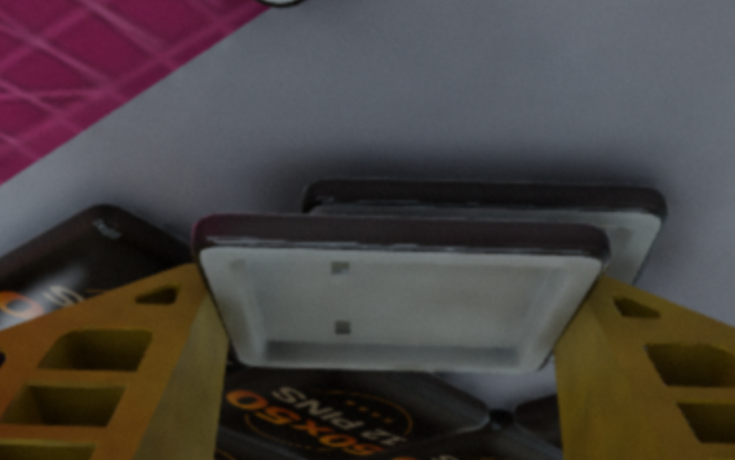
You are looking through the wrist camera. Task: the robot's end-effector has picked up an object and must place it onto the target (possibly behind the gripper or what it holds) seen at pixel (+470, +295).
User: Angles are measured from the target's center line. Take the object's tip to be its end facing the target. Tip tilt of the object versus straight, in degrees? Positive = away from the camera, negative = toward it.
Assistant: -7°

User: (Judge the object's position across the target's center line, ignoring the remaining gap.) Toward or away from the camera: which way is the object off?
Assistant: Toward the camera

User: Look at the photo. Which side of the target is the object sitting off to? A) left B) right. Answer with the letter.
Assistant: A
